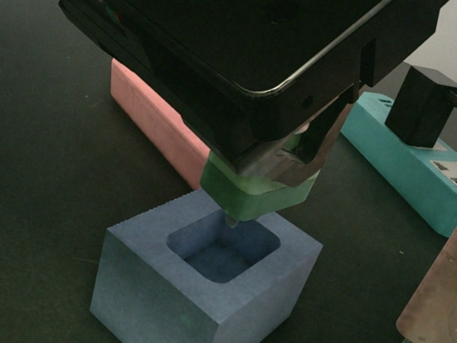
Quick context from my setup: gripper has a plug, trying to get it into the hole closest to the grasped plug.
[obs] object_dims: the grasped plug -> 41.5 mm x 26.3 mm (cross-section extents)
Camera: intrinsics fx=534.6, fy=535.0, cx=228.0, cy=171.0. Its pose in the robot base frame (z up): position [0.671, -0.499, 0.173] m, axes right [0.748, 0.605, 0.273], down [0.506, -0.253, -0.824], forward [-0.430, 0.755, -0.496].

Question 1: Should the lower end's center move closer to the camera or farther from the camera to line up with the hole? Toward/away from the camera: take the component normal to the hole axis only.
Closer
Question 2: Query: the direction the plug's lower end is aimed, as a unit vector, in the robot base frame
[-0.06, 0.03, -1.00]
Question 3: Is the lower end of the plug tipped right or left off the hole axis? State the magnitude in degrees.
Left, 2°
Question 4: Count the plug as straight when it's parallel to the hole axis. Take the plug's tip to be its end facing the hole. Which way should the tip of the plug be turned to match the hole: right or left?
Right
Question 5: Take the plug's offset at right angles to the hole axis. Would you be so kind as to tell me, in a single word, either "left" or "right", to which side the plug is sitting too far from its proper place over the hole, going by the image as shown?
right
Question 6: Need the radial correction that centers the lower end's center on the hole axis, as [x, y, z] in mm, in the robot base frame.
[1.0, -8.4, 0.0]
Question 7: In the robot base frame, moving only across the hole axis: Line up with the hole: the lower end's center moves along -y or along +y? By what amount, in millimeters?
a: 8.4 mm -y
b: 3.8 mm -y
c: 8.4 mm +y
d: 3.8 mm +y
a
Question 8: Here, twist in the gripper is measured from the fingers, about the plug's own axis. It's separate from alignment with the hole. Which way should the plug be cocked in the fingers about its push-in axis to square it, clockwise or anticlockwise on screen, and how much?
anticlockwise, 2°
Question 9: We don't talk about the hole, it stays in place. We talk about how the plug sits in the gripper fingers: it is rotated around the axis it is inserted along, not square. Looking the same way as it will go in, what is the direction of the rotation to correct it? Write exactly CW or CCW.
CCW
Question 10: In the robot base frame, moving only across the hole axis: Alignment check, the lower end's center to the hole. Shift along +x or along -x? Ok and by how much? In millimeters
+x, 1.0 mm
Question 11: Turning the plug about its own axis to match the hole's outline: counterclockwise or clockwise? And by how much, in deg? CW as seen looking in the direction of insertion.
Counterclockwise, 10°
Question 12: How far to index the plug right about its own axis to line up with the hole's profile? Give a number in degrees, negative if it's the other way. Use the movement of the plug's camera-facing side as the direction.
10
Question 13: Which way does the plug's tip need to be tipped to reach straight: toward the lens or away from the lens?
Toward the lens, by 3°.
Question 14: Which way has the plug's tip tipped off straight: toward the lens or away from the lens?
Away from the lens, by 3°.
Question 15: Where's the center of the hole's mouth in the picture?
[225, 241]
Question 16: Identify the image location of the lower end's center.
[240, 221]
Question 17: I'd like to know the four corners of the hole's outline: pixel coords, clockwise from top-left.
[158, 239], [231, 203], [286, 242], [218, 288]
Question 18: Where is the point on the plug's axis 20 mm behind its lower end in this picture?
[257, 182]
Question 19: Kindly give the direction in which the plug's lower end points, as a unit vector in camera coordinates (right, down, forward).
[-0.30, 0.79, 0.54]
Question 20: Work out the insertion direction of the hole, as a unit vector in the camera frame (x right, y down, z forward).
[-0.27, 0.82, 0.50]
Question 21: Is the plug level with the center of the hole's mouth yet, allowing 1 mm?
No
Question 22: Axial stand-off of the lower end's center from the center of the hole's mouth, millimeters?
6.0 mm
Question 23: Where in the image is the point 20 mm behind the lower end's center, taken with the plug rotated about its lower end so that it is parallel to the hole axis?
[255, 180]
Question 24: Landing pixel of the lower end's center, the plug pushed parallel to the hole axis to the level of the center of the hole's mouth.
[236, 232]
